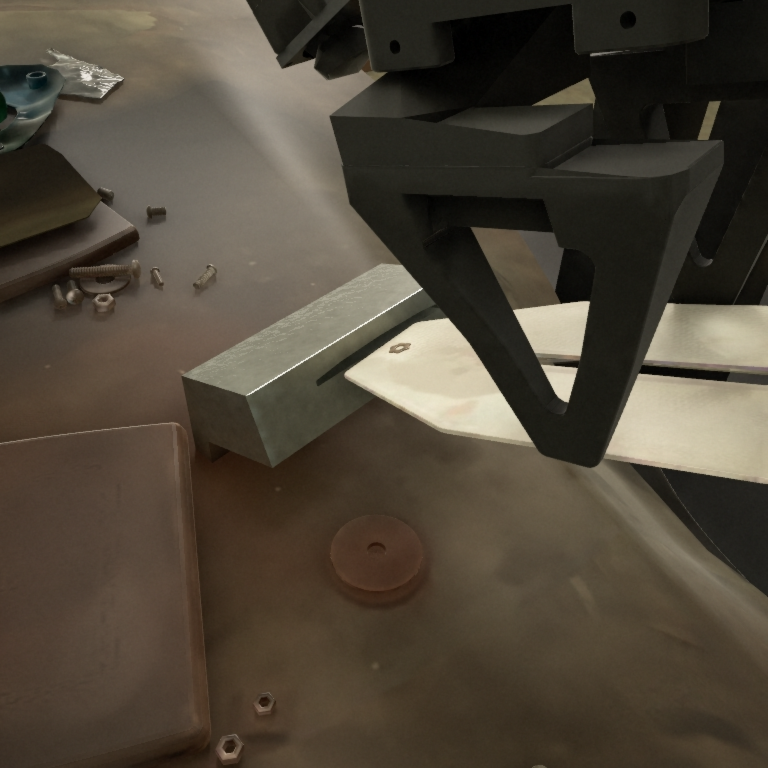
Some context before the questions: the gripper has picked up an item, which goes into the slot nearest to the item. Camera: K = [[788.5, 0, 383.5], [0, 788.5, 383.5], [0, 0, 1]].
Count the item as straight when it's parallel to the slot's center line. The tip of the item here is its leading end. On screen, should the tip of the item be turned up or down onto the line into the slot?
up
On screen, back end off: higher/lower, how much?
Higher, 6°
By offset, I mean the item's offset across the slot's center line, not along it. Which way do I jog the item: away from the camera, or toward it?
away
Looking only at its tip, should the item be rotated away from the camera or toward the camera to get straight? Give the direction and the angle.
Away from the camera, 4°
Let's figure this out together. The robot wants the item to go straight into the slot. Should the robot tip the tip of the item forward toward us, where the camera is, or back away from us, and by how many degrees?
Back away from us, 4 degrees.
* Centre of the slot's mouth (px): [381, 340]
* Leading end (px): [378, 349]
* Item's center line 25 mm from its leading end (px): [435, 352]
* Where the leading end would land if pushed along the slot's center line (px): [368, 347]
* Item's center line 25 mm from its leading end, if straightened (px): [431, 360]
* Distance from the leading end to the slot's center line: 6.3 mm
